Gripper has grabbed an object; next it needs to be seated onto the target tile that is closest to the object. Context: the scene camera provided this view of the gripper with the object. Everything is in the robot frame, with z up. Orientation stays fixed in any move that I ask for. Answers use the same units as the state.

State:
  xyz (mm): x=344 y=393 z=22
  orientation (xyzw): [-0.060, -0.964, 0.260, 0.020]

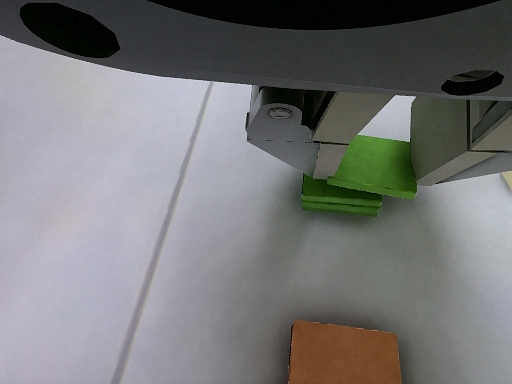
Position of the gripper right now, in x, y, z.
x=344 y=393 z=22
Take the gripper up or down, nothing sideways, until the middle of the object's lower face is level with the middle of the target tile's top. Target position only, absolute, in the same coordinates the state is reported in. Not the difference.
x=344 y=393 z=17
